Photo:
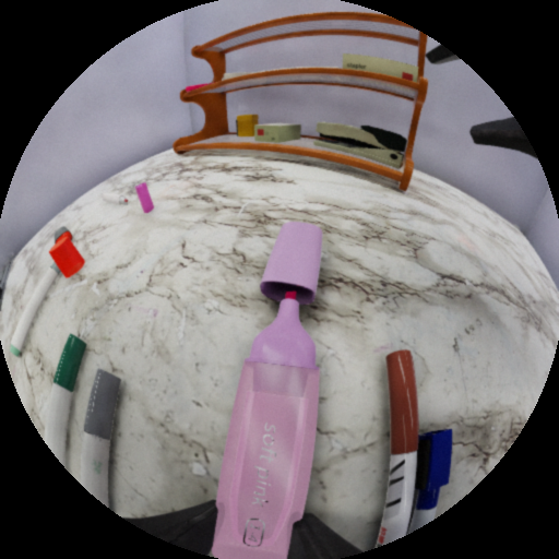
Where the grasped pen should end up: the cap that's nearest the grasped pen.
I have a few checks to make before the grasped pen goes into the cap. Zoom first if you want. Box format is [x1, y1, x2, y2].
[230, 250, 350, 370]
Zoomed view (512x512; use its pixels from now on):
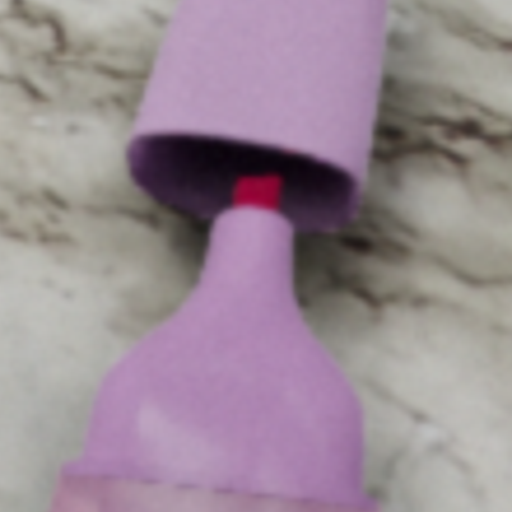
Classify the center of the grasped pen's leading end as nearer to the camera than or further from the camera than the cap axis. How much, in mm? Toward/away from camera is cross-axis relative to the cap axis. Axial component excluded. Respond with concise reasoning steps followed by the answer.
Leading end at [259, 174], cap at [242, 185]
Gap along the axis ≈ 1.1 mm
Pushed straight in, it lands at [262, 165]
Its miss has a component of 24.2 px nearer to the camera
Scale that way ≈ 5.94 px/mm
Offset = 24.2 / 5.94 = 4.1 mm
Answer: Nearer, 4.1 mm
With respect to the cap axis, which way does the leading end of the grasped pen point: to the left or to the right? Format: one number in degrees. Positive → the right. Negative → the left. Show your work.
Leading end at [259, 174]
30 mm back along its center line: [219, 492]
If it were straight, that would be at [183, 484]
The difference has a component of 36.9 px to the right
At about 13.02 px/mm, that's 36.9 / 13.02 = 2.8 mm
Its back end leans asin(2.8 / 30) = 5° that way, so its leading end points to the left
Answer: -5
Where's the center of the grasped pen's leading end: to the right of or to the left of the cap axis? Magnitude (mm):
Right, 1.4 mm
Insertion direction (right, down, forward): [0.22, -0.76, 0.61]
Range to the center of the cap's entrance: 8.3 cm
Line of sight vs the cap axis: 56°
